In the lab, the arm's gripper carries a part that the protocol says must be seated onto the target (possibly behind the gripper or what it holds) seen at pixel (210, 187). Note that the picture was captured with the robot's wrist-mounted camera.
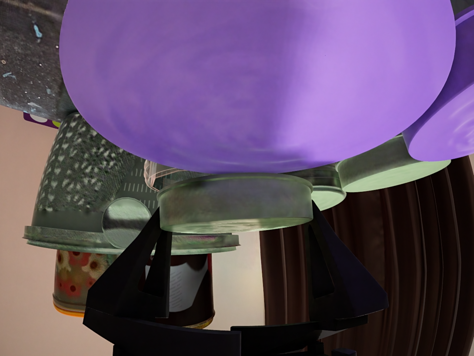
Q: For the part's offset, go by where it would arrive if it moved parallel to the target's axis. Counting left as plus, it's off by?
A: -16.0 mm
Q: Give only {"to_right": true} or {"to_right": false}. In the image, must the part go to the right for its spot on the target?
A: {"to_right": false}
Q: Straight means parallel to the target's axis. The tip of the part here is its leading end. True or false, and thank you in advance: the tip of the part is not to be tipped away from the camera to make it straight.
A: True
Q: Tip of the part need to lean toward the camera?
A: Yes
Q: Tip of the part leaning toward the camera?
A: No
